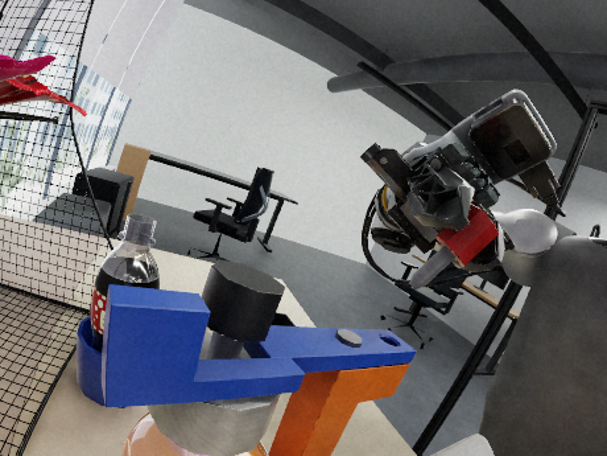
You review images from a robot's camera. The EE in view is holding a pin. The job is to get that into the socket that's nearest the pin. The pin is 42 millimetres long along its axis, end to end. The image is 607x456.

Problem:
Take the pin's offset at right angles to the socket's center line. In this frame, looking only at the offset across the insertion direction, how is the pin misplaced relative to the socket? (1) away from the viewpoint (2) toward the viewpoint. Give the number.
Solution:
1
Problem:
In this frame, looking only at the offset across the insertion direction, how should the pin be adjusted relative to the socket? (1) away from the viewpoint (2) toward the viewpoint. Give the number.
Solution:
2
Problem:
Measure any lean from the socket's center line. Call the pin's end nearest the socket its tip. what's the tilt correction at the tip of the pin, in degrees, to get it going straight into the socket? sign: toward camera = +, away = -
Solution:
-7°
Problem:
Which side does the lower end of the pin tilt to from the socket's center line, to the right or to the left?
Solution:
Left
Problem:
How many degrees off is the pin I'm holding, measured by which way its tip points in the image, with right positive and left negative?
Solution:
-21°
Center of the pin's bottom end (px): (412, 286)
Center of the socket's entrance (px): (389, 340)
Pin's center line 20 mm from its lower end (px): (447, 254)
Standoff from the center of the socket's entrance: 24 mm
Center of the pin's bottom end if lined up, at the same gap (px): (414, 289)
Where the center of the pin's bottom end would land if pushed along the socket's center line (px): (387, 336)
